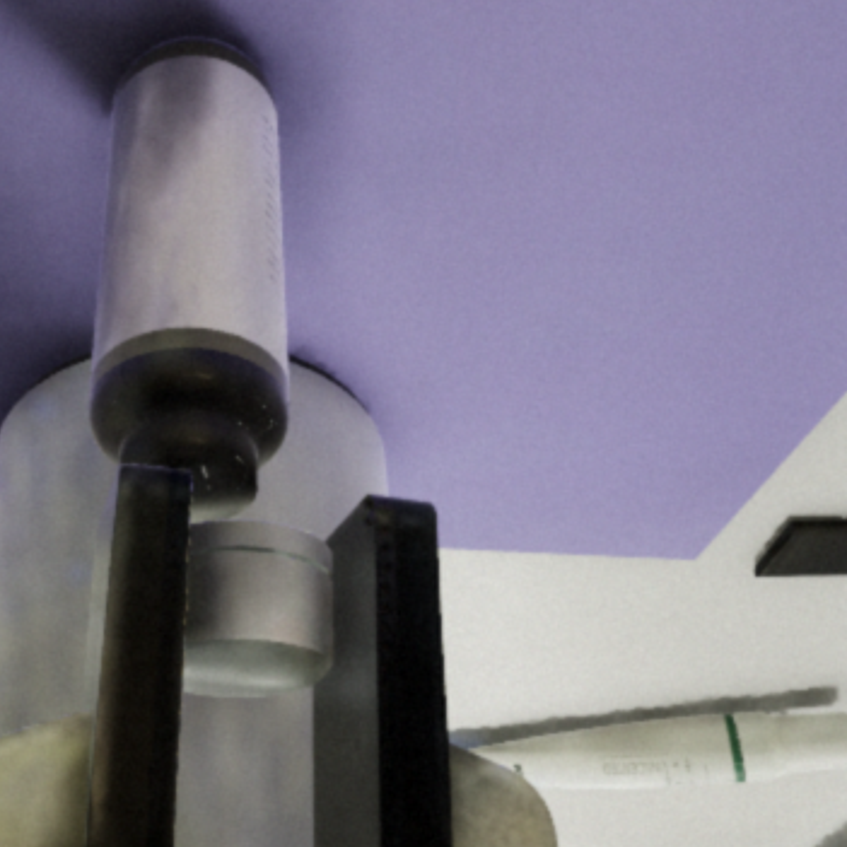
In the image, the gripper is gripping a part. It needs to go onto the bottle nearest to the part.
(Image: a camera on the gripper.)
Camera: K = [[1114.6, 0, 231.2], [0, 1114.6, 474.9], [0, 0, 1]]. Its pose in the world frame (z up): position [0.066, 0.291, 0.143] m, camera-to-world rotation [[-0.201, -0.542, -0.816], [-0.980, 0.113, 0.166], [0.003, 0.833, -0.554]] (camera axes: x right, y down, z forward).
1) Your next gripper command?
Swing the part's tail end 6.3 deg towards the camera, pivoting on its leading end. Move the part 6 mm left and 3 mm towards the camera. Then slide it straight on.
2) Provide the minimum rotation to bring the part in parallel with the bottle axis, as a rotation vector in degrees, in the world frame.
[2, 6, 0]
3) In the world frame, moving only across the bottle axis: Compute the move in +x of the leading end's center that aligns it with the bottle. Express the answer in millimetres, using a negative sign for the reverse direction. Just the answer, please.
4
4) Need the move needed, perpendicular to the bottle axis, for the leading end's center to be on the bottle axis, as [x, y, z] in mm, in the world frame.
[4.5, 5.0, 0.0]
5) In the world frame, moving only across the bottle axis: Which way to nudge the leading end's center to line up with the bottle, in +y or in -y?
+y
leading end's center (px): (238, 557)
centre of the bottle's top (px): (187, 489)
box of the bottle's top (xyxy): [117, 449, 257, 525]
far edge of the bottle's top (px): (188, 525)
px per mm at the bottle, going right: 8.7
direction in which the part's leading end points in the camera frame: [0.01, -0.89, 0.46]
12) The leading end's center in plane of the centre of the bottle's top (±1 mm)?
no
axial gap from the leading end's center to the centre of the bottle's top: 7 mm
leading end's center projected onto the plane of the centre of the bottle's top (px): (238, 505)
